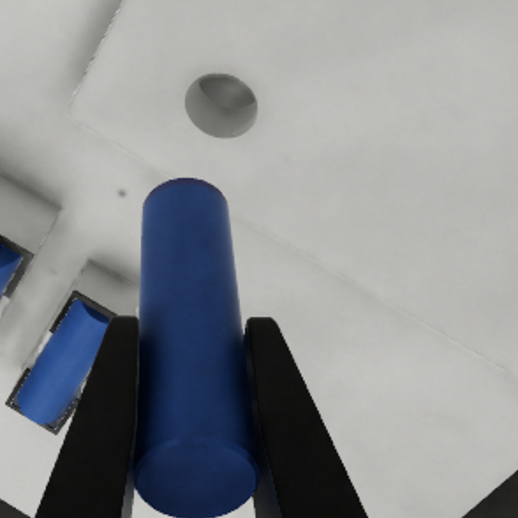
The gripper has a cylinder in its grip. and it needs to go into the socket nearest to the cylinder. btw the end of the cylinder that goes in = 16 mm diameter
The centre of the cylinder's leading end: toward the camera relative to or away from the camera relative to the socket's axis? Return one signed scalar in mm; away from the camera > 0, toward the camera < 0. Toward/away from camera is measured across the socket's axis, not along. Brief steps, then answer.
Leading end at (185, 210), socket at (220, 106)
Gap along the axis ≈ 38.2 mm
Pushed straight in, it lands at (221, 106)
Its miss has a component of 0.3 px toward the camera
Scale that way ≈ 3.73 px/mm
Offset = 0.3 / 3.73 = 0.1 mm
So: -0.1

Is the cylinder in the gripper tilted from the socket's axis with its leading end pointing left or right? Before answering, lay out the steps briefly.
Leading end at (185, 210)
50 mm back along its center line: (197, 479)
If it were straight, that would be at (99, 455)
The difference has a component of 101.5 px right
At about 8.03 px/mm, that's 101.5 / 8.03 = 12.6 mm
Its back end leans asin(12.6 / 50) = 15° that way, so its leading end points left
So: Left
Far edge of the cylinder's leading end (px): (174, 243)
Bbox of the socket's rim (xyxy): [184, 73, 257, 138]
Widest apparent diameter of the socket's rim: 74 px
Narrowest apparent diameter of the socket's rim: 62 px
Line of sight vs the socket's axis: 32 degrees
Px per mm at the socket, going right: 4.4
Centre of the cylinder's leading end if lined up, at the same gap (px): (184, 210)
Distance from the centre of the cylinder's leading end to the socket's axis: 0.2 mm
